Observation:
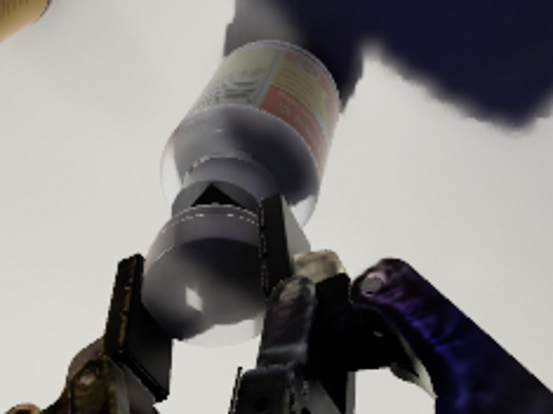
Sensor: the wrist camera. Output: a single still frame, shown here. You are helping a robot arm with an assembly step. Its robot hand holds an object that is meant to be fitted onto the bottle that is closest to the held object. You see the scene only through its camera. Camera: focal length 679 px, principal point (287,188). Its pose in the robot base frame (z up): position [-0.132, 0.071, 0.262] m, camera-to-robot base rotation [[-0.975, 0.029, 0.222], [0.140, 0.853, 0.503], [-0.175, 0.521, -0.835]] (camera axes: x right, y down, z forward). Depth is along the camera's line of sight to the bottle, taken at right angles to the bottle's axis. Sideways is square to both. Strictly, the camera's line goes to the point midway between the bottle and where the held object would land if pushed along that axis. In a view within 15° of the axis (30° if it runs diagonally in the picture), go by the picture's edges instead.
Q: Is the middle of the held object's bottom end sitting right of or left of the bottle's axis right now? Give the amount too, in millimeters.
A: Right, 2.9 mm

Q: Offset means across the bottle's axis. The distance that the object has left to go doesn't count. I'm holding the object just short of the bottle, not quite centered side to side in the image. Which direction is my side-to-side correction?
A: Leftward.

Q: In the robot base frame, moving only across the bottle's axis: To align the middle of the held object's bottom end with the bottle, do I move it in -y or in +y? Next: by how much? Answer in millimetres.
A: +y, 1.9 mm

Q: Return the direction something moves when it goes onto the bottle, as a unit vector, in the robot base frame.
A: [0.00, 0.00, -1.00]

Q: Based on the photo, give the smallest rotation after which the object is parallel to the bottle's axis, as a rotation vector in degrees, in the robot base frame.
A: [3, 14, 0]

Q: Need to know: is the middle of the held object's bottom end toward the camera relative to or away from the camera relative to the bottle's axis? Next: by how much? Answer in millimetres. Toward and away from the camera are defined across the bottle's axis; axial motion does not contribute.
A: Toward, 3.9 mm

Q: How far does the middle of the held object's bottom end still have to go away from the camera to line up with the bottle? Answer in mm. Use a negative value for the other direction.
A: +3.9

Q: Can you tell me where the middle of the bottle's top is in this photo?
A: (219,223)

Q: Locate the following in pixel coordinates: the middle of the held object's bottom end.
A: (215,256)

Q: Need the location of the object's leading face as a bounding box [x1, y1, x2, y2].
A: [151, 204, 278, 303]

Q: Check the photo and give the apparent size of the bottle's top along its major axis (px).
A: 101 px

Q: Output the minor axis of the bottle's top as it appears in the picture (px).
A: 79 px

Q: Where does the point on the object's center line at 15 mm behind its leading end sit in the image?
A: (215,291)

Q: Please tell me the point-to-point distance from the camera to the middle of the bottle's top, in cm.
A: 21.4 cm

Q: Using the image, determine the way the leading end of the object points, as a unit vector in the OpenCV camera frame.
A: [-0.08, -0.54, 0.83]

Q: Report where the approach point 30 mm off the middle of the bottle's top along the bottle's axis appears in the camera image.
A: (191,284)

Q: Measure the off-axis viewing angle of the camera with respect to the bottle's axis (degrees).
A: 38°

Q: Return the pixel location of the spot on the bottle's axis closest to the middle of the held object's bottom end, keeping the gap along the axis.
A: (202,261)

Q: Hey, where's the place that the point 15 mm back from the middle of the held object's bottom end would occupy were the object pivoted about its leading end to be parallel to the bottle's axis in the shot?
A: (201,290)

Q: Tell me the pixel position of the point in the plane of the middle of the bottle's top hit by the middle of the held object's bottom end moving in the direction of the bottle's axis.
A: (232,218)
